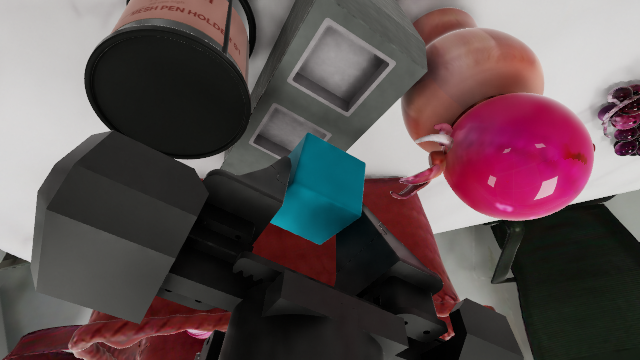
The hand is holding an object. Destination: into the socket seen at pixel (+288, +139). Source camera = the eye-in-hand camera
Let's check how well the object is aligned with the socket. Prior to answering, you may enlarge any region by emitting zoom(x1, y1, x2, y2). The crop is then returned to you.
zoom(200, 0, 500, 300)
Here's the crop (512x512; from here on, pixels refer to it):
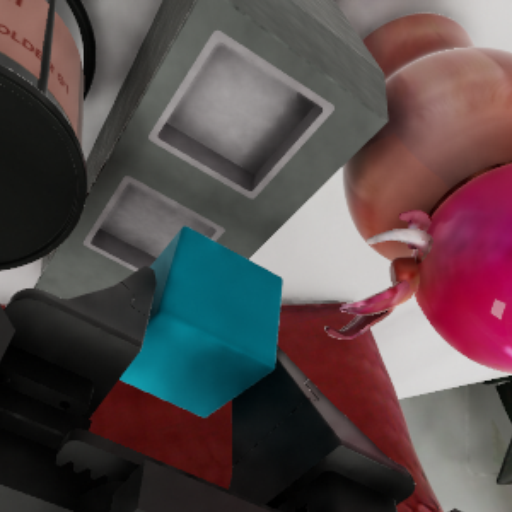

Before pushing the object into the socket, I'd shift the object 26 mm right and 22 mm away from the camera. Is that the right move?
Not yet. That move goes the wrong way. Move the object 26 mm left and 22 mm away from the camera. Then guide it straight in.

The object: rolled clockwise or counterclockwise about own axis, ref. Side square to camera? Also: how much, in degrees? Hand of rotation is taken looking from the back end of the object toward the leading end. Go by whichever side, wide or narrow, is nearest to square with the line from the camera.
clockwise, 21°
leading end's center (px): [204, 283]
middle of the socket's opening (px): [150, 237]
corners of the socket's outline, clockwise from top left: [130, 178], [217, 230], [168, 286], [89, 243]
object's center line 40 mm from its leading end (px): [181, 370]
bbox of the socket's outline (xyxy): [89, 178, 217, 286]
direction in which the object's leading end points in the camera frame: [0.18, -0.73, 0.66]
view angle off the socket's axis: 44°
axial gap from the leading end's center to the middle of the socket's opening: 38 mm
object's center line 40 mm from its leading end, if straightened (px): [182, 370]
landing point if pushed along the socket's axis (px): [220, 218]
